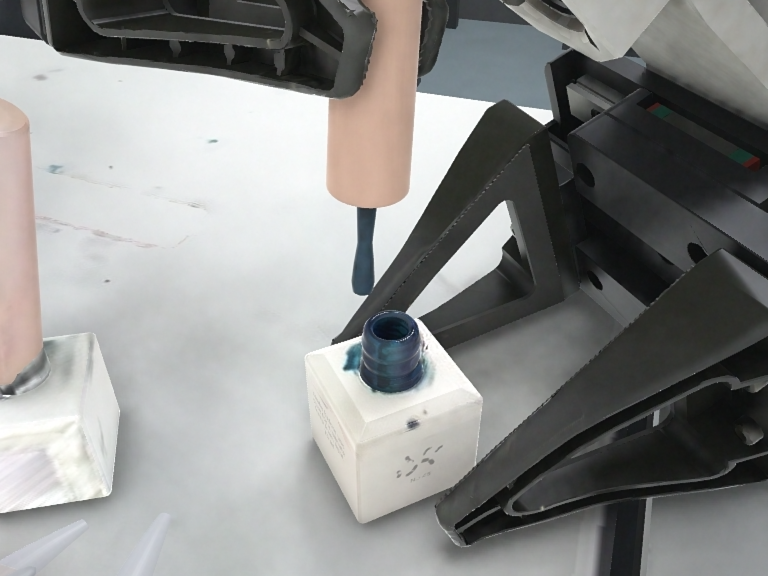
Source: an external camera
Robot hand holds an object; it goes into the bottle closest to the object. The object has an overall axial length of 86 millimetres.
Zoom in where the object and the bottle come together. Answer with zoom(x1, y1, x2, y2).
zoom(230, 150, 420, 340)
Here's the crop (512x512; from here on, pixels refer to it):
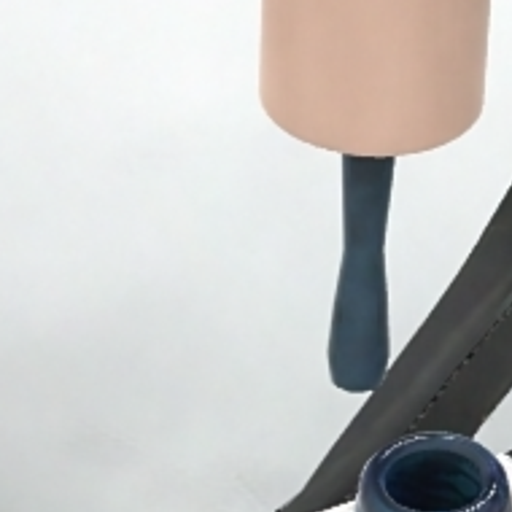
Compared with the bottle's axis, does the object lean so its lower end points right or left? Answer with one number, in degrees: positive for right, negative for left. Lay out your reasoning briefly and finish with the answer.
Lower end at [356, 386]
30 mm back along its center line: [374, 33]
If it were straight, that would be at [346, 37]
The difference has a component of 27.4 px right
At about 14.87 px/mm, that's 27.4 / 14.87 = 1.8 mm
Its top leans asin(1.8 / 30) = 3° that way, so its lower end points left
Answer: -3
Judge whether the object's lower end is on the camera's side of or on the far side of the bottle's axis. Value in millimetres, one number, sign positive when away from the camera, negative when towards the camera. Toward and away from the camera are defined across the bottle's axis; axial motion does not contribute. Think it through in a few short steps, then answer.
Lower end at [356, 386], bottle at [434, 475]
Gap along the axis ≈ 5.2 mm
Pushed straight in, it lands at [357, 437]
Its miss has a component of 38.0 px away from the camera
Scale that way ≈ 8.47 px/mm
Offset = 38.0 / 8.47 = 4.5 mm
Answer: +4.5
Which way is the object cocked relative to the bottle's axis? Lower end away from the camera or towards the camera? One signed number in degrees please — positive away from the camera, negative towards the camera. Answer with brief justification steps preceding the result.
If it were straight, the object would be seen about 51° from end-on
It's seen about 52° from end-on
Its top leans 52 - 51 = 1° away from the camera, so its lower end points towards the camera
Answer: -1
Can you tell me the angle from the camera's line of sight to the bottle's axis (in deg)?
49
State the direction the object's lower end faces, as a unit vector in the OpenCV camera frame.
[-0.06, 0.80, 0.60]
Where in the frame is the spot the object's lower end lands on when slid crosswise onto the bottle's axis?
[434, 422]
